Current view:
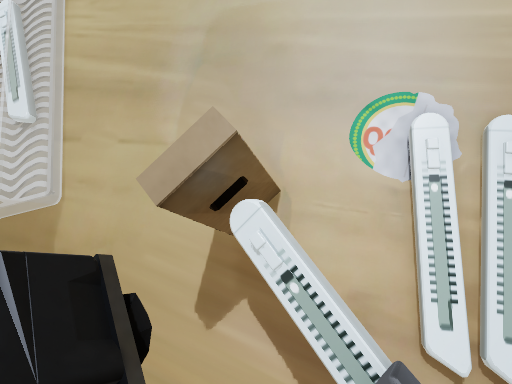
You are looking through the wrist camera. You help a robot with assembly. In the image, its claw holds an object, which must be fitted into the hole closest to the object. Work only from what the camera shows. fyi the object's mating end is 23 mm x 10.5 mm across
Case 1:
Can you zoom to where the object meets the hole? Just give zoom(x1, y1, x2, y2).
zoom(140, 140, 350, 350)
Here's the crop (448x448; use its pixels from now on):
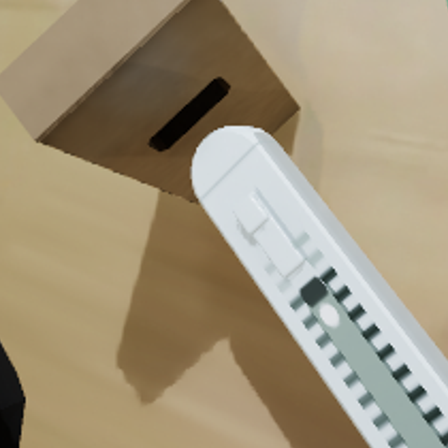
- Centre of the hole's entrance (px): (190, 115)
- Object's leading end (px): (213, 137)
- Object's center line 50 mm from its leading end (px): (337, 307)
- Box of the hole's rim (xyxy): [148, 77, 229, 151]
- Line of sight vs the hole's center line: 66°
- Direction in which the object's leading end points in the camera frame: [-0.57, -0.73, 0.37]
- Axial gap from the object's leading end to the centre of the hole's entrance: 10.8 mm
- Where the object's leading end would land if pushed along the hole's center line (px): (187, 108)
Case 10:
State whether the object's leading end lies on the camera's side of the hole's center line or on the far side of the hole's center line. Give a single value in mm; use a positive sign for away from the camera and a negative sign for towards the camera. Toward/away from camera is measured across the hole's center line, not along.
-4.9
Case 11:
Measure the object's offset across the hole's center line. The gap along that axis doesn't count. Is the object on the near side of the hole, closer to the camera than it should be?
Yes
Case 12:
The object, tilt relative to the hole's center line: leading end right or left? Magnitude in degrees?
Right, 5°
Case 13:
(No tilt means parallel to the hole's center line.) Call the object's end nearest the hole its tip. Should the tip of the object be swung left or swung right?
It should be swung left.
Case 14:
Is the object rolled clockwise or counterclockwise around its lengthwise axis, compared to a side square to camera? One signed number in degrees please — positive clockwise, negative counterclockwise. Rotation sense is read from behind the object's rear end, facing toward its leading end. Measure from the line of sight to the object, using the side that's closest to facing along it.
-24
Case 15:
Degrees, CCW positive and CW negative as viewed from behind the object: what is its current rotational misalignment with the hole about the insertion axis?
18°
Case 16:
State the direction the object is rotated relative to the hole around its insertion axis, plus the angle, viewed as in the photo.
counterclockwise, 18°
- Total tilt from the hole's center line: 5°
